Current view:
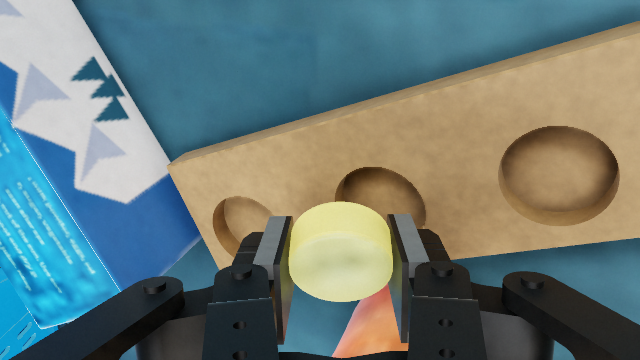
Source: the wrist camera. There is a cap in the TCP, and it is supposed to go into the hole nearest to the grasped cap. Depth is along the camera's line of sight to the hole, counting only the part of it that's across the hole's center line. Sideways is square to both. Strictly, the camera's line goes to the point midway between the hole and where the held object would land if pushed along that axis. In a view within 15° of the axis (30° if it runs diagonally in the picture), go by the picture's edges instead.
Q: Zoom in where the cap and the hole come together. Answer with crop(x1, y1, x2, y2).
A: crop(210, 70, 460, 320)
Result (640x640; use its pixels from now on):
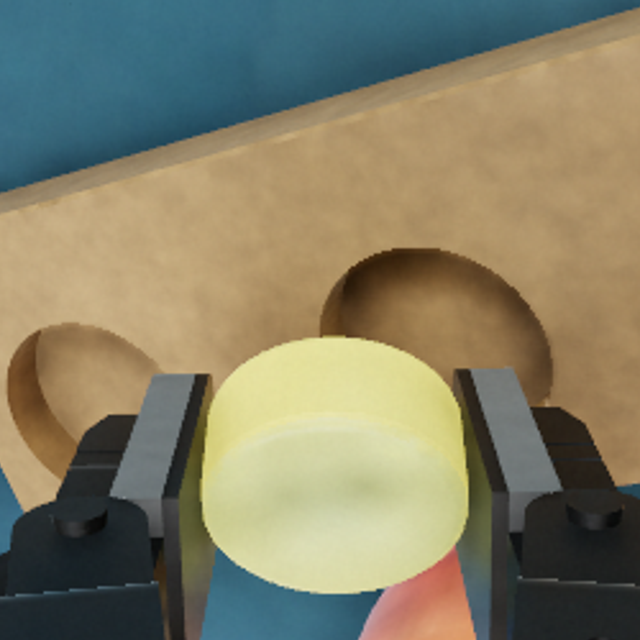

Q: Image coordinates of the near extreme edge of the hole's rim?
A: (489,269)

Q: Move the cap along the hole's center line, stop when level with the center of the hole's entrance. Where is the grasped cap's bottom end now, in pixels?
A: (387,345)

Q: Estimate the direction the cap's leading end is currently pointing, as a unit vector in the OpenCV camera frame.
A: [0.03, -0.65, 0.76]

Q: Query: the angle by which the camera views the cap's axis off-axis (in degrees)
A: 46°

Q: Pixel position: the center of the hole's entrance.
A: (432,357)

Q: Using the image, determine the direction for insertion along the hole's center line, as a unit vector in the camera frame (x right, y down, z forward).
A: [0.38, -0.44, 0.81]

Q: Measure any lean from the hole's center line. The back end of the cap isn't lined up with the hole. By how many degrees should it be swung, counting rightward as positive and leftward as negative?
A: -24°

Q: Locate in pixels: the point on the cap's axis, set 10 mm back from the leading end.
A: (334,490)

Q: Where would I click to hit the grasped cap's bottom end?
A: (334,424)

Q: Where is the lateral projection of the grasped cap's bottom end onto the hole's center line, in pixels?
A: (382,437)

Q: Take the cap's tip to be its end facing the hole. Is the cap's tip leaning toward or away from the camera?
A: It's leaning toward the camera.

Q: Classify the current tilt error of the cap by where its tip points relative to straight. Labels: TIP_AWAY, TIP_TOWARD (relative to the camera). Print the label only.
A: TIP_TOWARD
